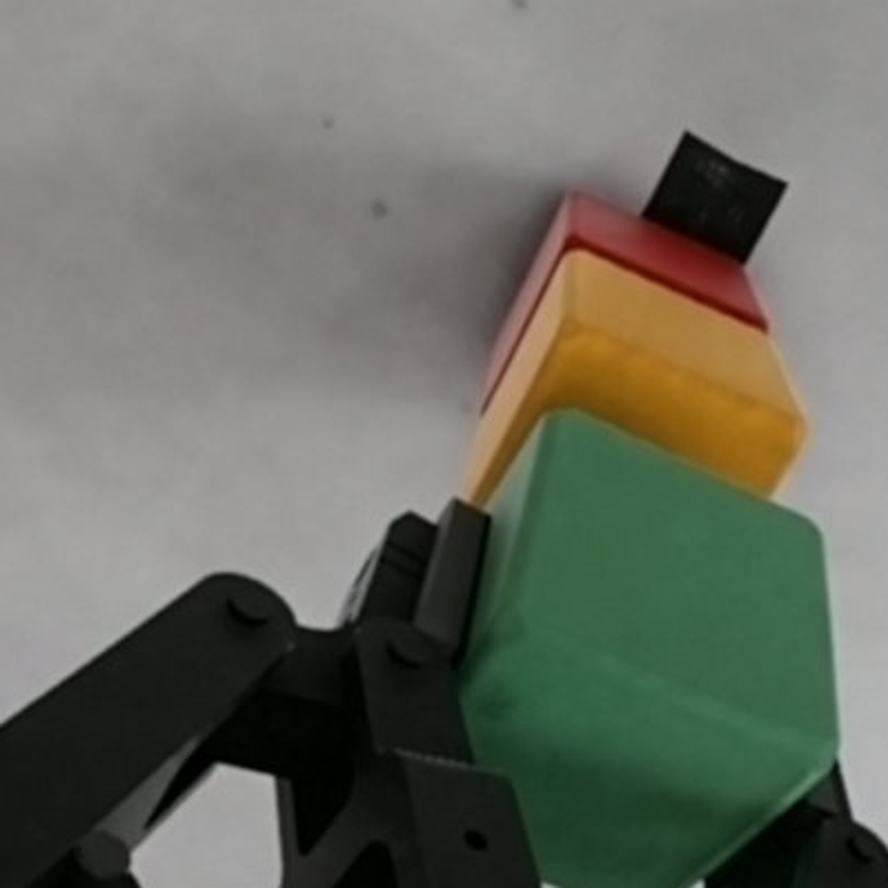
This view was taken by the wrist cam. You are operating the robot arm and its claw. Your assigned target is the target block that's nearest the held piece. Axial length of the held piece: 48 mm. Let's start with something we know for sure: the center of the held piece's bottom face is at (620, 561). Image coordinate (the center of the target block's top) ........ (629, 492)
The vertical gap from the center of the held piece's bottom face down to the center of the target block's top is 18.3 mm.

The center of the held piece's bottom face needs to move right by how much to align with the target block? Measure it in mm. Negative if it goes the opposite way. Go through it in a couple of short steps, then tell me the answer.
Leading end at (620, 561), target block at (629, 492)
Gap along the axis ≈ 18.3 mm
Pushed straight on, it lands at (617, 507)
Its miss has a component of 12.7 px left
Scale that way ≈ 5.78 px/mm
Offset = 12.7 / 5.78 = 2.2 mm
Final answer: 2.2

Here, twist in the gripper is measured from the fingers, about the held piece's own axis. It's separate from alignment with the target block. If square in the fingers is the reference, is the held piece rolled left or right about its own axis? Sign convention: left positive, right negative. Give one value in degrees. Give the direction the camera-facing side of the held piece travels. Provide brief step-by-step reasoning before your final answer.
Across its leading end, its midline runs from (487, 501) to (745, 615)
Square in the fingers, that would run from (489, 497) to (742, 619)
So it's rolled about 2° left
Final answer: 2

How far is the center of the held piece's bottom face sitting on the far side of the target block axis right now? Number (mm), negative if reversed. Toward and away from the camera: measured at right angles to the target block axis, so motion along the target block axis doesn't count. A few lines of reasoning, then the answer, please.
Leading end at (620, 561), target block at (629, 492)
Gap along the axis ≈ 18.3 mm
Pushed straight on, it lands at (617, 507)
Its miss has a component of 14.4 px to the far side
Scale that way ≈ 5.01 px/mm
Offset = 14.4 / 5.01 = 2.9 mm
Final answer: 2.9

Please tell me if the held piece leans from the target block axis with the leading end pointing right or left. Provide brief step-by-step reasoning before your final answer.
Leading end at (620, 561)
30 mm back along its center line: (601, 699)
If it were straight, that would be at (623, 673)
The difference has a component of 23.9 px left
At about 7.26 px/mm, that's 23.9 / 7.26 = 3.3 mm
Its rear end leans asin(3.3 / 30) = 6° that way, so its leading end points right
Final answer: Right

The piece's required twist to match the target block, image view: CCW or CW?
CCW

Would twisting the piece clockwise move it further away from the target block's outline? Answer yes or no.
Yes

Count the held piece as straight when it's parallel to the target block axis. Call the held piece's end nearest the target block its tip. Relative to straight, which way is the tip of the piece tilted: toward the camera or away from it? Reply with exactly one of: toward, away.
toward

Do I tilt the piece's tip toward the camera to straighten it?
No.
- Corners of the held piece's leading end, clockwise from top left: (555, 393), (827, 519), (672, 696), (428, 592)
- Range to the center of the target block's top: 20.2 cm
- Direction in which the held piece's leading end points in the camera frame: [0.17, -0.36, 0.92]
